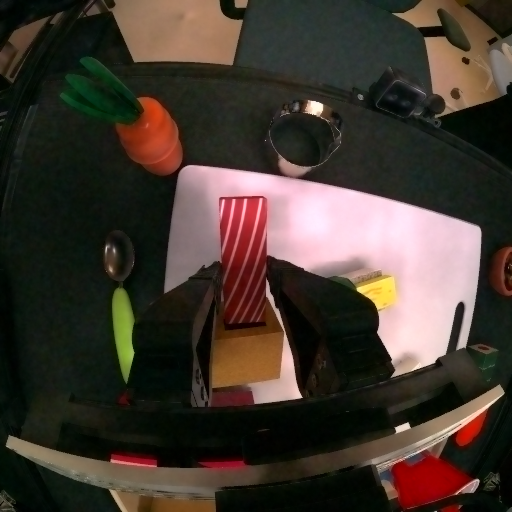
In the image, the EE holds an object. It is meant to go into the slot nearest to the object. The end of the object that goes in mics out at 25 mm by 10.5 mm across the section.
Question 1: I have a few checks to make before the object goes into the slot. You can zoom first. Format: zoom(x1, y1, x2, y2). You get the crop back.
zoom(170, 160, 360, 350)
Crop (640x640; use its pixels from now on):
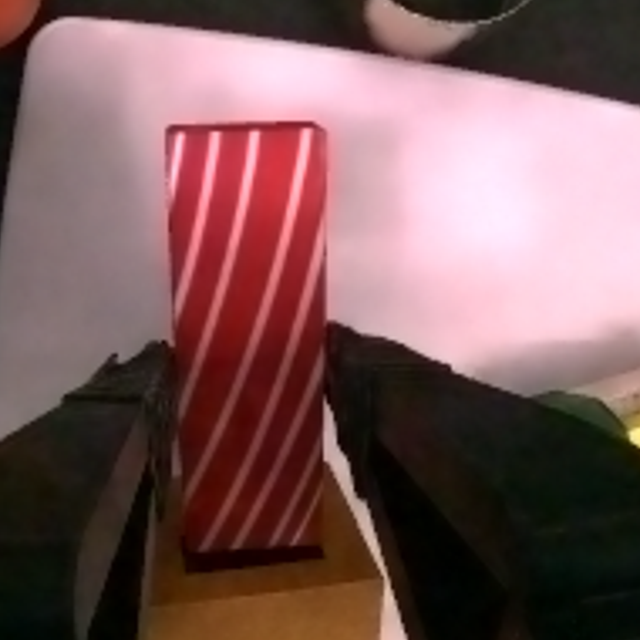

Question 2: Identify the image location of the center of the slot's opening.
[251, 547]

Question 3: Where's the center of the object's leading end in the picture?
[251, 535]

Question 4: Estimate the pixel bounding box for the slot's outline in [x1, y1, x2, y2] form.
[178, 521, 326, 574]

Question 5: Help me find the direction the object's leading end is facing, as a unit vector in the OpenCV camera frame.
[0.00, 0.94, 0.35]

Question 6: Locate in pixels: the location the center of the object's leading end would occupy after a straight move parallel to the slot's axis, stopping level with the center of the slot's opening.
[252, 546]

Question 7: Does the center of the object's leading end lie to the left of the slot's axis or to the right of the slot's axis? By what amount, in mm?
0 mm

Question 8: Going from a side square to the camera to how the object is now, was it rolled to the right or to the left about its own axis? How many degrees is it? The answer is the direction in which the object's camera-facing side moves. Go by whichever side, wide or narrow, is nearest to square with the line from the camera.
Right, 6.4 degrees

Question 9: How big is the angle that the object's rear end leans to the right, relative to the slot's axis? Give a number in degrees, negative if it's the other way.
0.1

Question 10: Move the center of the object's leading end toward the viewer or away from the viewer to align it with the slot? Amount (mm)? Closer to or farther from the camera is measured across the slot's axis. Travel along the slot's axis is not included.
0 mm

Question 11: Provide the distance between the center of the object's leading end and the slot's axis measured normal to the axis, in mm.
0 mm
